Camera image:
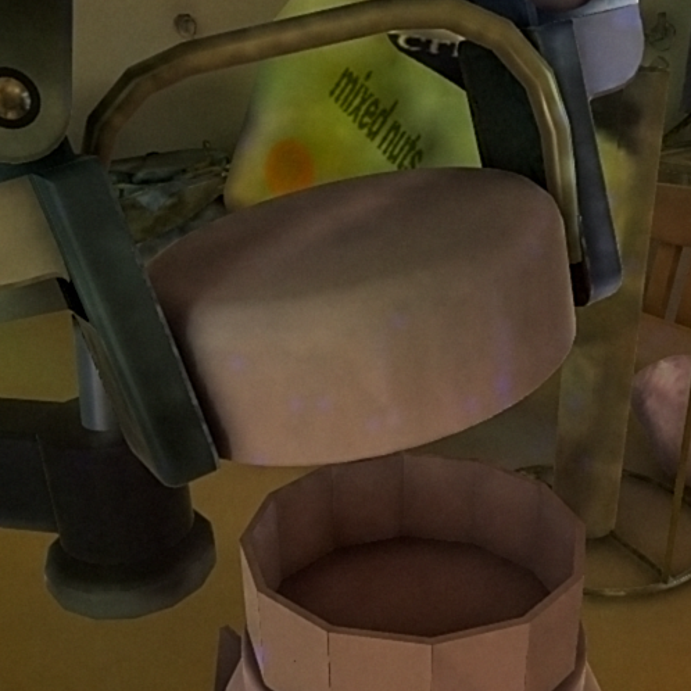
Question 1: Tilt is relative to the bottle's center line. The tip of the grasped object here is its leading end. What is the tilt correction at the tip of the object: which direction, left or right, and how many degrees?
Left, 12°

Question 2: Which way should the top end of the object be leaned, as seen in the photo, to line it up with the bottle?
Right

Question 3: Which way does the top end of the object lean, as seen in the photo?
Left

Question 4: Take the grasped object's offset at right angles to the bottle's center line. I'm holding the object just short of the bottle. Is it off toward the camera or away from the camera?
It's off away from the camera.

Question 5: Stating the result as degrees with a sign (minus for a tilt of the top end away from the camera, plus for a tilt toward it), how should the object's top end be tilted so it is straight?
-2°

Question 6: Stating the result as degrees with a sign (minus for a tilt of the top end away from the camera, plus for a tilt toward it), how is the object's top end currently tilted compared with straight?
+2°

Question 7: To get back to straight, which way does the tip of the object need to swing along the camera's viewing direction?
Toward the camera

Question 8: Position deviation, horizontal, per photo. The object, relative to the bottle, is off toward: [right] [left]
Left

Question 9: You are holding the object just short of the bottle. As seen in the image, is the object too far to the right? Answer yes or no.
No

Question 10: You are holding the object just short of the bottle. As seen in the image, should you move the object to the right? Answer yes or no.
Yes
